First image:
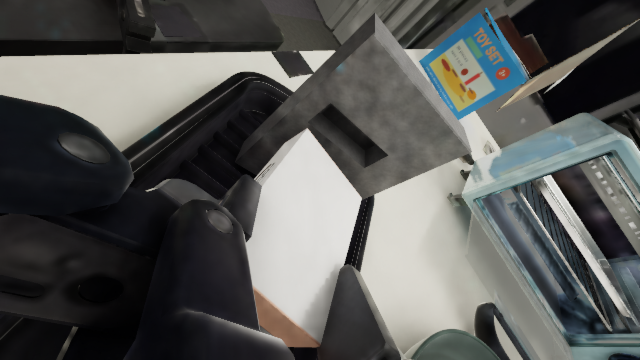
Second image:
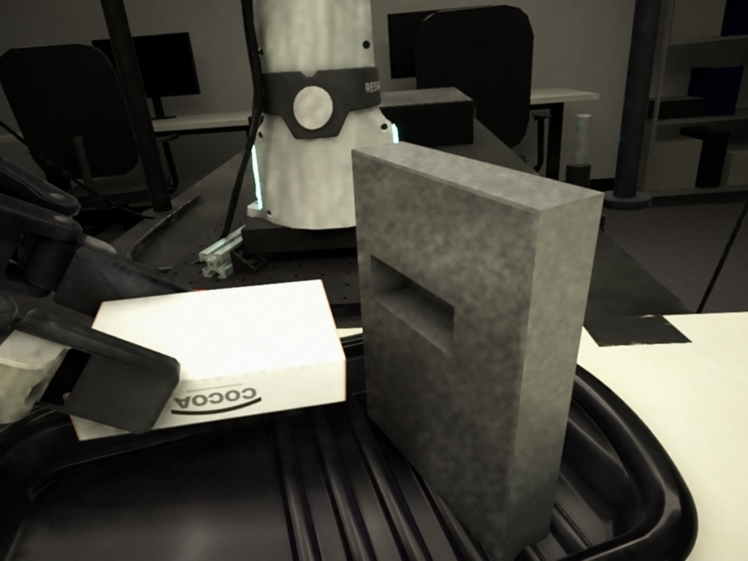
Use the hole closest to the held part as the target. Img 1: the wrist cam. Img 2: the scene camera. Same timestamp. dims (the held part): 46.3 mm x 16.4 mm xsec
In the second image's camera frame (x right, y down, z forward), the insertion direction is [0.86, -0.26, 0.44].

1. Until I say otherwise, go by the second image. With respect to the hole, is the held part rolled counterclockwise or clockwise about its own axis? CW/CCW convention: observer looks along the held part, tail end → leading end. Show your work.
Across its leading end, its midline runs from [332, 314] to [332, 354]
Matched to the hole, that would run from [331, 312] to [333, 355]
So it's rolled about 5° clockwise
So: Clockwise
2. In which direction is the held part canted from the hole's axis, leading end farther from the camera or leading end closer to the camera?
Closer
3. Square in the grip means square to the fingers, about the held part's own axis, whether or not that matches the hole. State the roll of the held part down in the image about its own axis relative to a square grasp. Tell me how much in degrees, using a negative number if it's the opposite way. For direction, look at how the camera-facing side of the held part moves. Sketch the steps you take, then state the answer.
Across its leading end, its midline runs from [332, 314] to [332, 354]
Square in the fingers, that would run from [331, 312] to [333, 355]
So it's rolled about 6° down in the image
So: 6
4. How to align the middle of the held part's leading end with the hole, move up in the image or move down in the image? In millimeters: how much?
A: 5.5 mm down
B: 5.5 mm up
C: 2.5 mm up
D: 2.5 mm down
C
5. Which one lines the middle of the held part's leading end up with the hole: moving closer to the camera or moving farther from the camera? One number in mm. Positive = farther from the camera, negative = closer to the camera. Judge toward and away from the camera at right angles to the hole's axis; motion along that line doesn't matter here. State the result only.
-11.2
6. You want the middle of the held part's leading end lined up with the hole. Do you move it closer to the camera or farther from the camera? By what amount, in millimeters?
Closer, 11.2 mm
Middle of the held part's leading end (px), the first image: [324, 171]
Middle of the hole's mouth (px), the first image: [349, 139]
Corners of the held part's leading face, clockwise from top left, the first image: [284, 143], [307, 127], [362, 198], [337, 207]
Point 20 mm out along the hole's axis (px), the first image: [347, 165]
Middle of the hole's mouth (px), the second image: [407, 301]
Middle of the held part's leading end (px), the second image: [332, 334]
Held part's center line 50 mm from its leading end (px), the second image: [172, 354]
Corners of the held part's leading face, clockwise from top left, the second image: [321, 279], [345, 358], [346, 401], [322, 316]
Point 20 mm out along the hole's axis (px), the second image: [355, 318]
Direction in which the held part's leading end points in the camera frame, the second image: [0.97, -0.10, 0.22]
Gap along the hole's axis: 24.7 mm
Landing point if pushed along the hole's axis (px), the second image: [395, 313]
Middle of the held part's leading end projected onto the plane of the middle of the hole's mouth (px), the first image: [329, 138]
